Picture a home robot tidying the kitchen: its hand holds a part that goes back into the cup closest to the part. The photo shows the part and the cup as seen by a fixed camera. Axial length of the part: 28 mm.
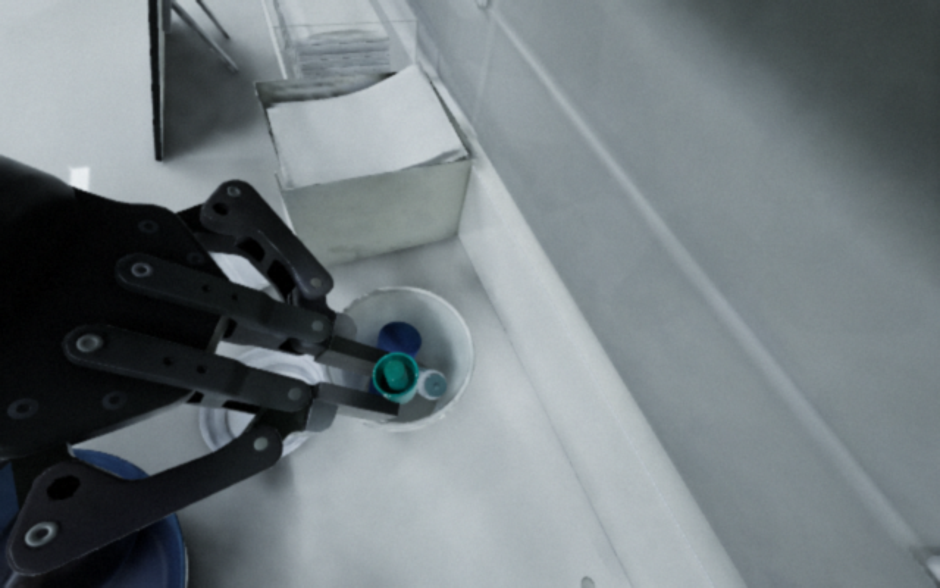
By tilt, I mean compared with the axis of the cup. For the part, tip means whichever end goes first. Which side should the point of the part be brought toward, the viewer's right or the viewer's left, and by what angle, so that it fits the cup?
The viewer's left, 4.6°
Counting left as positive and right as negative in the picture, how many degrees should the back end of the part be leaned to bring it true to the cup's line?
-4.6°
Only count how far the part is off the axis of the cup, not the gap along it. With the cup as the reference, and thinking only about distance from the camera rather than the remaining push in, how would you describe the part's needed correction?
Further from the camera
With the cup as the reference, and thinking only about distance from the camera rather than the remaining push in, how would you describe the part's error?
Closer to the camera than the target
